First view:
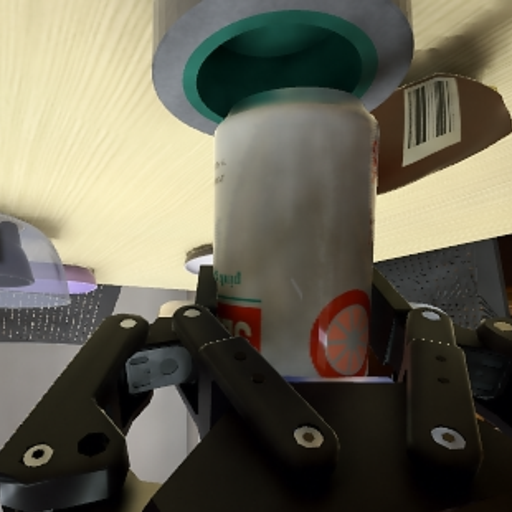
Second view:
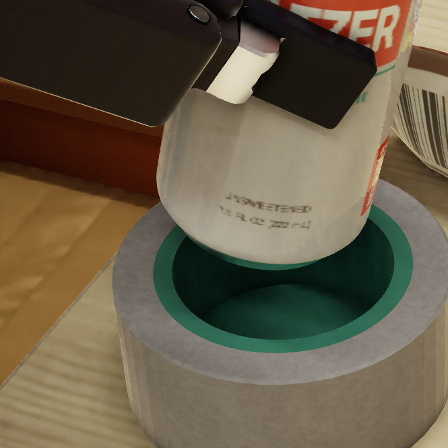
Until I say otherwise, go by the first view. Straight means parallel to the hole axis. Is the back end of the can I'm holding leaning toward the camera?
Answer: No.

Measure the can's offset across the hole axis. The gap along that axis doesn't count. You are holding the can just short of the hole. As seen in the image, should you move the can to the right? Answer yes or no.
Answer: No

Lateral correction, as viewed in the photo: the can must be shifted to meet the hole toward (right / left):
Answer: Left

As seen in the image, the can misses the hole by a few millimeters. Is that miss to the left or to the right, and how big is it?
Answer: To the right, 6.1 mm

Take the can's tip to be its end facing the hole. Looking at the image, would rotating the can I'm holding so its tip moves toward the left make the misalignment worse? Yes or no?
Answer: No

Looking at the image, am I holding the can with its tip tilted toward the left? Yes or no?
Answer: No

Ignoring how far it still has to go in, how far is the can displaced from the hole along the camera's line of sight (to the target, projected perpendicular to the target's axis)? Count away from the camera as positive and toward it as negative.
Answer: -4.7 mm
